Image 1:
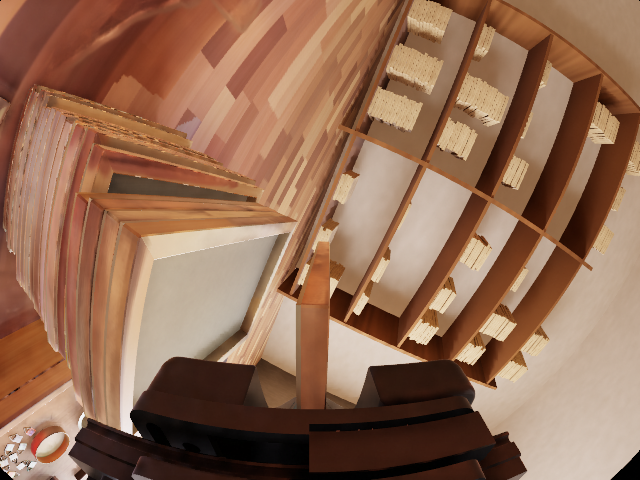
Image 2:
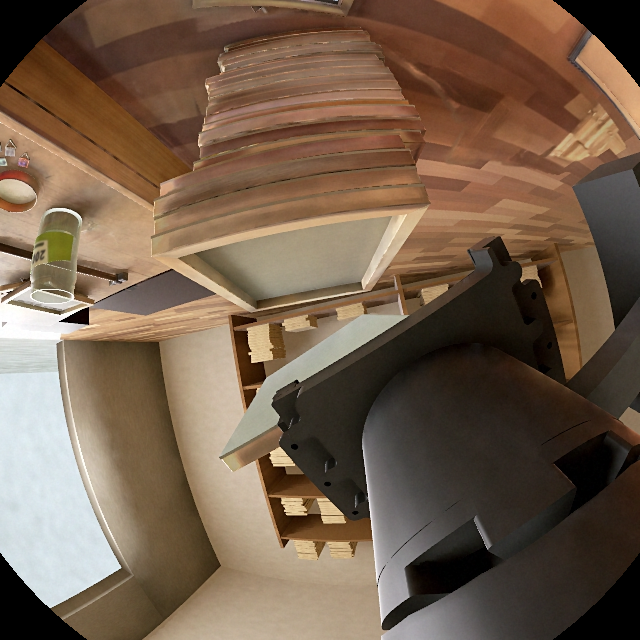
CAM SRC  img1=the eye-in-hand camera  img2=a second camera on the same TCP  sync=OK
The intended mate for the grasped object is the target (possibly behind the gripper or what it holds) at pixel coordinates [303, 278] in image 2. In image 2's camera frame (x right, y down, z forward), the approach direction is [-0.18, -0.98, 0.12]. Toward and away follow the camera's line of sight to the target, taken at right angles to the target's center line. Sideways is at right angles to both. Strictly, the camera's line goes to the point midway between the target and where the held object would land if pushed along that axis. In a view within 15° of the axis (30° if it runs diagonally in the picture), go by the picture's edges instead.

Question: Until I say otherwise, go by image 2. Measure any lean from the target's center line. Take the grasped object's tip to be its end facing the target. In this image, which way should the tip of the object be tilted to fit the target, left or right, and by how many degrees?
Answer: Right, 23 degrees
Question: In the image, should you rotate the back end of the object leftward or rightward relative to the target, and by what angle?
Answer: Leftward, 23°
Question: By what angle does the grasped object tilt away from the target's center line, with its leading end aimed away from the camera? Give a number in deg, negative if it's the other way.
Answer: -9
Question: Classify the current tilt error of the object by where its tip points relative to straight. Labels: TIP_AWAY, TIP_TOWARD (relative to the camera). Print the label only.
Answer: TIP_TOWARD
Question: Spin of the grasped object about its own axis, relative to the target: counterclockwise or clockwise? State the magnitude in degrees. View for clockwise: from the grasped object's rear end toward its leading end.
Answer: 1° clockwise
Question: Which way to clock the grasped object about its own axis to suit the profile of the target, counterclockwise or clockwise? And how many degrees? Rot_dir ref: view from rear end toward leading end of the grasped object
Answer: 1° counterclockwise
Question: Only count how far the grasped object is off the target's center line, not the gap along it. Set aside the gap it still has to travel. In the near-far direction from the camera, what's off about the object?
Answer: It's too far from the camera.
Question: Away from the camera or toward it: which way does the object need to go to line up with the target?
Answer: toward
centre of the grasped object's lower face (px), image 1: (310, 348)
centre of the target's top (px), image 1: (222, 316)
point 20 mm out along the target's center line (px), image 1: (243, 328)
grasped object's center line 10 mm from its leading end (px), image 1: (322, 348)
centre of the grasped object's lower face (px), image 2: (317, 360)
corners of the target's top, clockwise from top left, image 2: (149, 256), (433, 201), (371, 290), (250, 312)
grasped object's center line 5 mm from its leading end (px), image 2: (320, 364)
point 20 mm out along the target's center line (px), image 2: (307, 299)
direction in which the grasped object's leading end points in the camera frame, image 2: [-0.55, -0.83, -0.05]
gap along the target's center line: 74.7 mm
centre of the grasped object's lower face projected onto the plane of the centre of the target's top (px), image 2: (304, 285)
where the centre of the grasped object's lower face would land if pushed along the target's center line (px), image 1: (237, 307)
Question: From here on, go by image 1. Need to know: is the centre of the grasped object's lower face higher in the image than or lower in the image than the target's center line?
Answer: higher
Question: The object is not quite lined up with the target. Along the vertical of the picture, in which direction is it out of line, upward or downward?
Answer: Upward
